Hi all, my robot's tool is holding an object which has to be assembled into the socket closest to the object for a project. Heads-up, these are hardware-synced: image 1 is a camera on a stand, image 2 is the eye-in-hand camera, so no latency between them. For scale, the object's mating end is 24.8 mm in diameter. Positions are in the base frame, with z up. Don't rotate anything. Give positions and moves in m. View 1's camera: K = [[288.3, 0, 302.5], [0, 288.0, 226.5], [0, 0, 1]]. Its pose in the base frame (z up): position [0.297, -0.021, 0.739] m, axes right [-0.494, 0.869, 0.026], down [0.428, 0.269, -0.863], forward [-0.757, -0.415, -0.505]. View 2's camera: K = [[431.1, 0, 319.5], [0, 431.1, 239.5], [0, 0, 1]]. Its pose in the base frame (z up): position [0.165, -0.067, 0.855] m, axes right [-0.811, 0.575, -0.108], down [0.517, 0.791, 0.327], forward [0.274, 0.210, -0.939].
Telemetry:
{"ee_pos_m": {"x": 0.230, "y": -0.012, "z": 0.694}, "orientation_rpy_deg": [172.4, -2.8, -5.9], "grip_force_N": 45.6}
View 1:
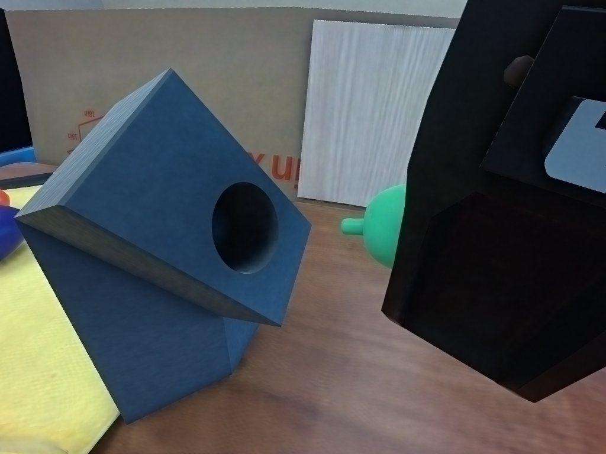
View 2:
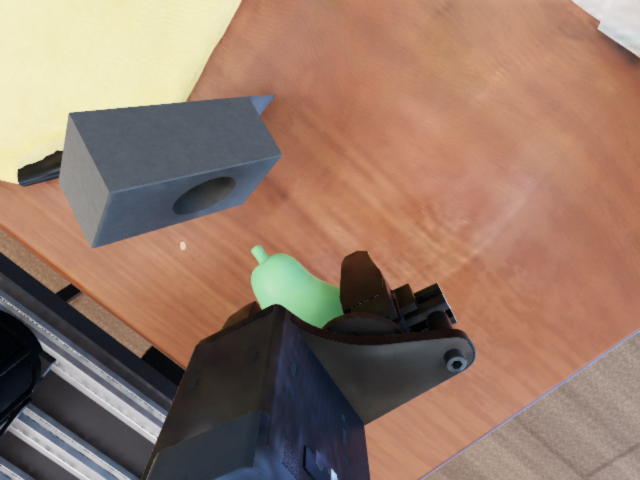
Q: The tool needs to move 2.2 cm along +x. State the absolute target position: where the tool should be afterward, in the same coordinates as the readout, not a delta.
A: {"x": 0.252, "y": -0.012, "z": 0.694}
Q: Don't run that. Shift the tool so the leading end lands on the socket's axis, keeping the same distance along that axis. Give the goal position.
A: {"x": 0.236, "y": -0.014, "z": 0.698}
